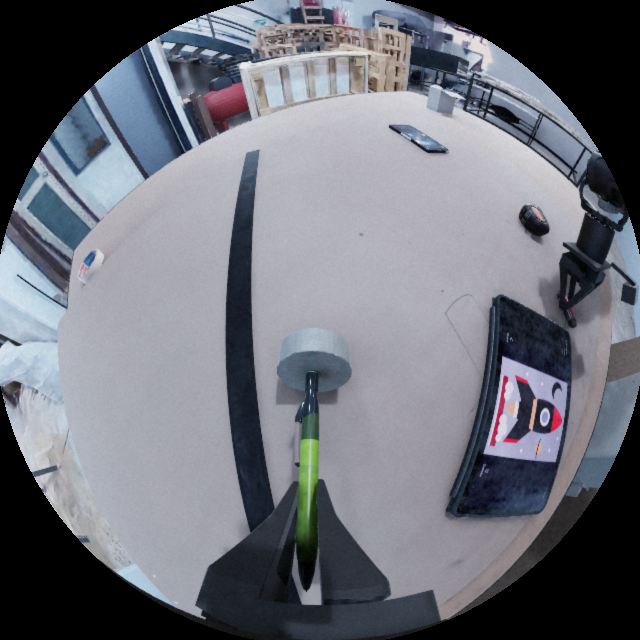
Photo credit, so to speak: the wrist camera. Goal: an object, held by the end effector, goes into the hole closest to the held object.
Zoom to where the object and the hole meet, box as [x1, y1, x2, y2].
[260, 340, 360, 440]
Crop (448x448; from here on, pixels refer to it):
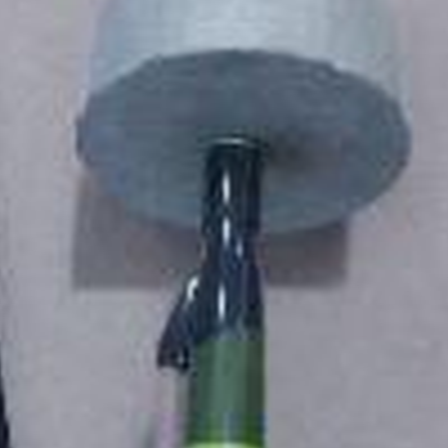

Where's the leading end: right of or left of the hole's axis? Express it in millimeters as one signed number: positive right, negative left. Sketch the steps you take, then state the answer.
Leading end at x=234, y=148, hole at x=242, y=154
Gap along the axis ≈ 0.1 mm
Pushed straight in, it lands at x=234, y=147
Its miss has a component of 9.2 px left
Scale that way ≈ 6.02 px/mm
Offset = 9.2 / 6.02 = 1.5 mm
Answer: -1.5

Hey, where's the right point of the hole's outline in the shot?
x=276, y=155

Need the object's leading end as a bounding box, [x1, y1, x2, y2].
[209, 134, 258, 161]

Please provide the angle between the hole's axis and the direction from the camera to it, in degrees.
56°

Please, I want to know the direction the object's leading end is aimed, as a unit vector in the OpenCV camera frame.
[0.01, -0.69, 0.72]

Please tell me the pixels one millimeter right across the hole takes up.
6.0

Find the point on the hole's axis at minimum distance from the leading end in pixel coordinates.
x=242, y=155
